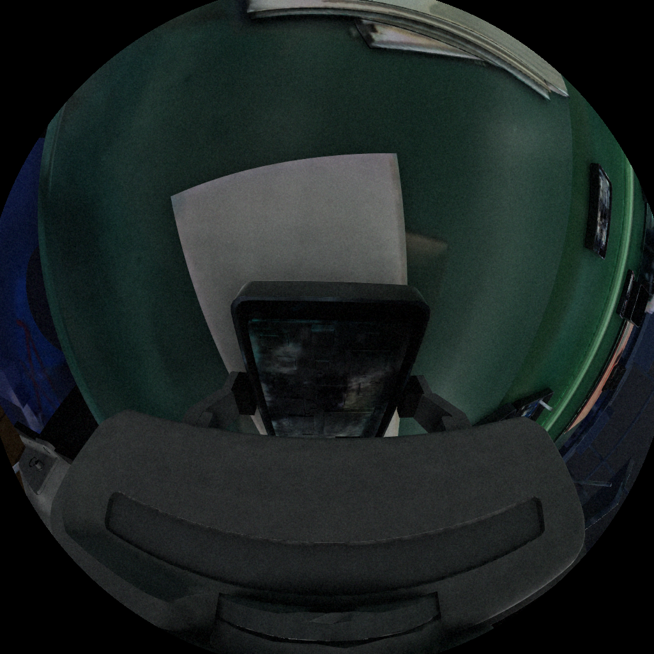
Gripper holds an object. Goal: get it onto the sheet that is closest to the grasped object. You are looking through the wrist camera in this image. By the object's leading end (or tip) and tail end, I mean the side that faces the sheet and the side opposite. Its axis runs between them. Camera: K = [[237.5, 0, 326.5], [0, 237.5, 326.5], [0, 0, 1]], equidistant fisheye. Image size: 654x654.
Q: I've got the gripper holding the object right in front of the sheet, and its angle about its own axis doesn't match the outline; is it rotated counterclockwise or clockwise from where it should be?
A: It's rotated 9.1° clockwise from where it should be.
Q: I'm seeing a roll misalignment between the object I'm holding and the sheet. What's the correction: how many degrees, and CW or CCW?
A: 9.1° CCW
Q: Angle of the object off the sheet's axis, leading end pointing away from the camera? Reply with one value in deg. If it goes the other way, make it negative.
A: -7.9
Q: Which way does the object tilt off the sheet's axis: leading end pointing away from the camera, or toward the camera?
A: Toward
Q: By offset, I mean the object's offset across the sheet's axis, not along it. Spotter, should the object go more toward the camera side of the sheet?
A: No
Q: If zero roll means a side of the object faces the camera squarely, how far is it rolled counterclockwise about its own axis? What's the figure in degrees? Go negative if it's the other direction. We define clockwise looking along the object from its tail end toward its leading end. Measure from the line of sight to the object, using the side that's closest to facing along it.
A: -1.4
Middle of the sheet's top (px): (321, 371)
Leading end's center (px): (327, 378)
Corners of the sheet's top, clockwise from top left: (169, 194), (397, 153), (398, 448), (282, 474)
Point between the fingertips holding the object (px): (327, 383)
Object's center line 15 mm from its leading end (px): (327, 400)
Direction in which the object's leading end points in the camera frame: [0.01, -0.60, 0.80]
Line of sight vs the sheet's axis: 38.2°
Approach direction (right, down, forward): [-0.16, -0.44, 0.88]
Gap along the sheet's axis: 17.3 mm
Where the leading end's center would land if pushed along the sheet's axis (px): (322, 361)
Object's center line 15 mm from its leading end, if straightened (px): (332, 396)
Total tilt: 13.7°
